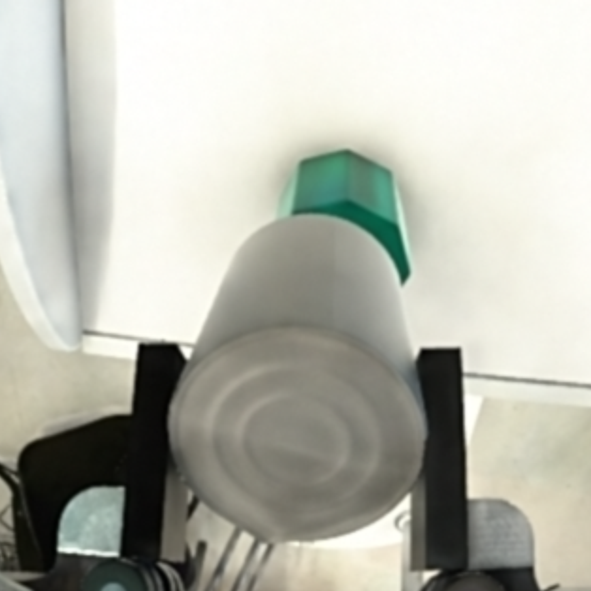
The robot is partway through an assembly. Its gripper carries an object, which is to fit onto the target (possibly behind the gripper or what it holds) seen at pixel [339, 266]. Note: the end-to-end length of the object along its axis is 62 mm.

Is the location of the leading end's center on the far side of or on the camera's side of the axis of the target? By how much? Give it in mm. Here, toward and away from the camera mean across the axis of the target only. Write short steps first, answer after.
Leading end at (311, 299), target at (339, 266)
Gap along the axis ≈ 30.9 mm
Pushed straight on, it lands at (316, 239)
Its miss has a component of 26.1 px towards the camera
Scale that way ≈ 3.15 px/mm
Offset = 26.1 / 3.15 = 8.3 mm
Answer: camera's side, 8.3 mm
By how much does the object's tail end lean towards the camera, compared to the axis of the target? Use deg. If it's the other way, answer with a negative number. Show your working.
Leading end at (311, 299)
50 mm back along its center line: (299, 408)
If it were straight, that would be at (297, 444)
The difference has a component of 32.9 px towards the camera
At about 4.06 px/mm, that's 32.9 / 4.06 = 8.1 mm
Its tail end leans asin(8.1 / 50) = 9° that way, so its leading end points away from the camera
Answer: 9
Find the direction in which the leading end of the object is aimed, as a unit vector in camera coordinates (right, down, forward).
[0.14, -0.38, 0.91]
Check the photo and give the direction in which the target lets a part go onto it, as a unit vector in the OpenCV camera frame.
[0.15, -0.52, 0.84]
